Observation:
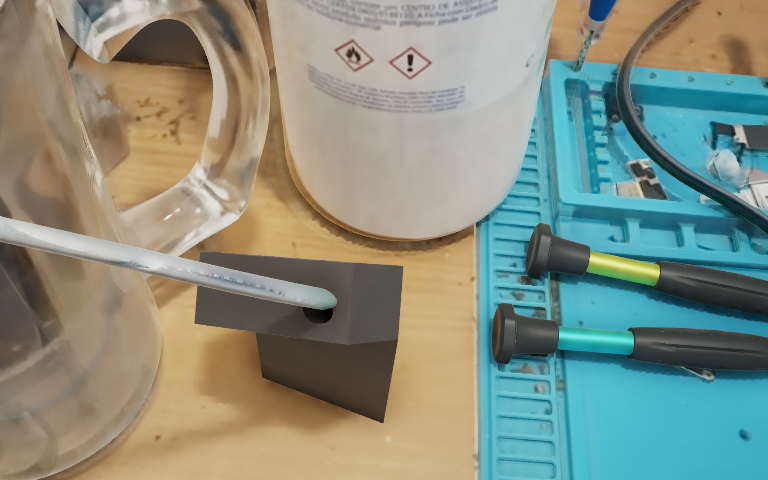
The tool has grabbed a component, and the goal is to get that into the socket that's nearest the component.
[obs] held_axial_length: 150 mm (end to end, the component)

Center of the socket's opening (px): (317,309)
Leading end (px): (329,300)
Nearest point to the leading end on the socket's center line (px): (313,309)
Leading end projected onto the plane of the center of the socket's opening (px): (333,300)
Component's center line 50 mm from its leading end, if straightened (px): (158,303)

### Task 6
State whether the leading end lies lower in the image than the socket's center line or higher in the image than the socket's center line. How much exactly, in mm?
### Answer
Higher, 2 mm

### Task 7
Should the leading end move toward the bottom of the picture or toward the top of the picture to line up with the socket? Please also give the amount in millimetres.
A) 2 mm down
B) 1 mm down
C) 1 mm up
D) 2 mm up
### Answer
A

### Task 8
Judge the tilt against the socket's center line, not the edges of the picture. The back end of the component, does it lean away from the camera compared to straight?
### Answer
Yes

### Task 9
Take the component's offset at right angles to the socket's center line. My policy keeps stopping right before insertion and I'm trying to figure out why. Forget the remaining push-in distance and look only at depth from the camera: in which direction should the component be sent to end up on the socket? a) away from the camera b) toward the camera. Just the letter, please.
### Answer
a

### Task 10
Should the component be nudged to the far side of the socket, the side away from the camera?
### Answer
Yes

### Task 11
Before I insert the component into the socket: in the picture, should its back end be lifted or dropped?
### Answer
Dropped

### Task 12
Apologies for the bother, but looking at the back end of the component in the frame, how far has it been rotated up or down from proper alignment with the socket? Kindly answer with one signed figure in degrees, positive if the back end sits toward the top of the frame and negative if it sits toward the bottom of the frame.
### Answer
+8°
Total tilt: 9°
